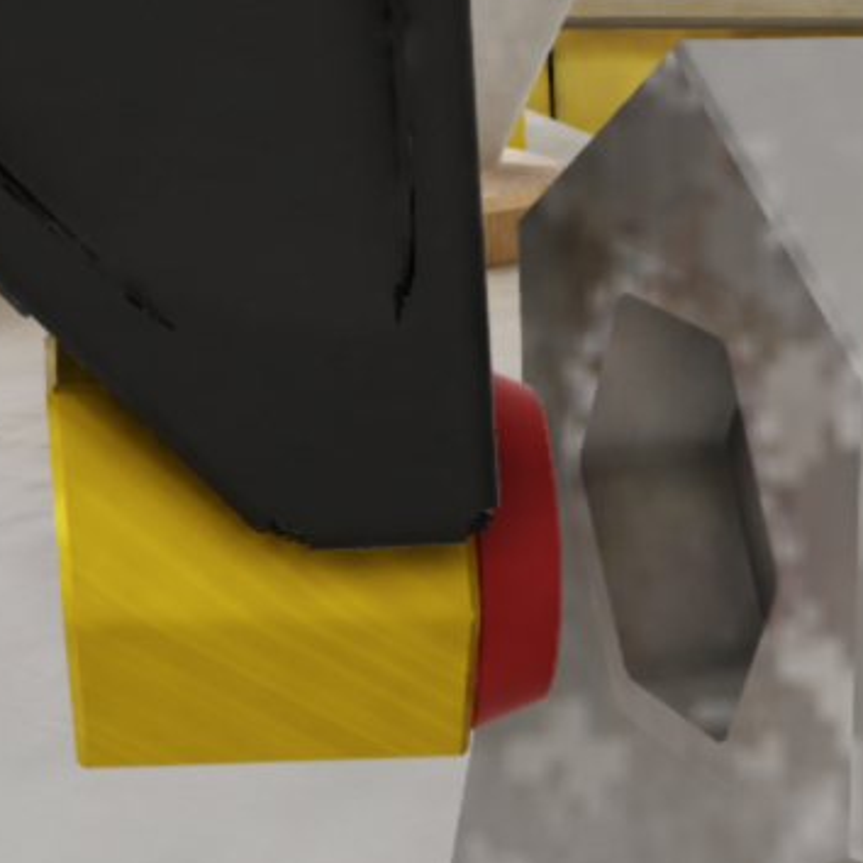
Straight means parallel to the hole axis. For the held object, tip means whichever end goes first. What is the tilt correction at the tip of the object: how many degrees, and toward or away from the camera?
13° away from the camera
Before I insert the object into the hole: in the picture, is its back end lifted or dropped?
Lifted
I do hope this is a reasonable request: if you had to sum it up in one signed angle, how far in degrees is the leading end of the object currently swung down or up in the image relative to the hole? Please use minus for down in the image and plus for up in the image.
-5°
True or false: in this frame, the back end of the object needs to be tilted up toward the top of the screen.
False
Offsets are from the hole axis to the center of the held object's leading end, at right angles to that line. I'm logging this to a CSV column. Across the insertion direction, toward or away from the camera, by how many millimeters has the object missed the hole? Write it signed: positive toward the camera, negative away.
-4
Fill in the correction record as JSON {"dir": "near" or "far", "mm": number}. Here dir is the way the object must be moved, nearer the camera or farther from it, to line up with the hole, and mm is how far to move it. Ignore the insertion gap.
{"dir": "near", "mm": 4}
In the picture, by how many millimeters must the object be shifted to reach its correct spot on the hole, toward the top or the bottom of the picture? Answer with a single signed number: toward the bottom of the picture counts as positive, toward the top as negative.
-1 mm
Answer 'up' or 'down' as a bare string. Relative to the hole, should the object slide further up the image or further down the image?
up
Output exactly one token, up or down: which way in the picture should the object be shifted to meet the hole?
up
